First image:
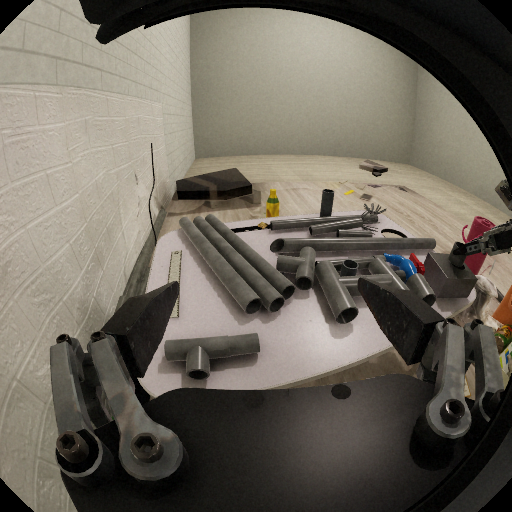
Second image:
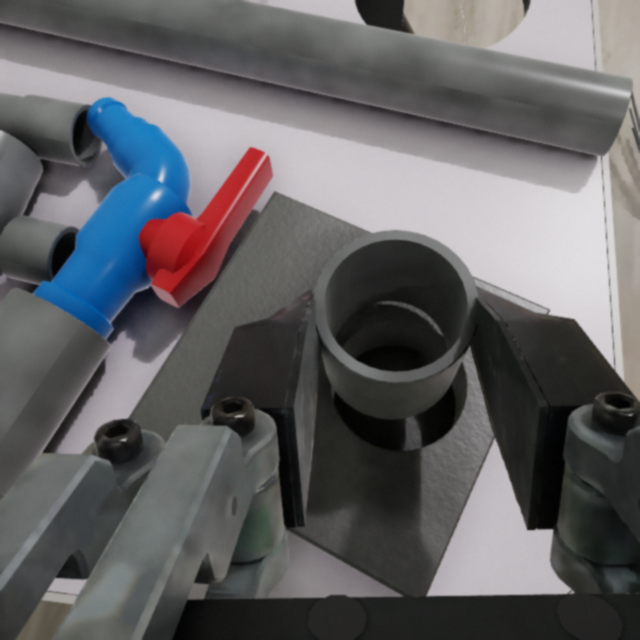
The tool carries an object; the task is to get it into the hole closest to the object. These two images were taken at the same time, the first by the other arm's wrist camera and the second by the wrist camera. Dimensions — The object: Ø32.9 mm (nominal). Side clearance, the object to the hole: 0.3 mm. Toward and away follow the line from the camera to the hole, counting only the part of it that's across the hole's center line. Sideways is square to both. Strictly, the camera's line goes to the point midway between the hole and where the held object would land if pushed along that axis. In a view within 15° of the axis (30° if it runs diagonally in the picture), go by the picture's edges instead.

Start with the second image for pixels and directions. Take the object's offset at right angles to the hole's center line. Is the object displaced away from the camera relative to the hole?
Yes
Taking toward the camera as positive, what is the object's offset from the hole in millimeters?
-6 mm
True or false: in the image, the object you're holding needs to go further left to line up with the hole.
False
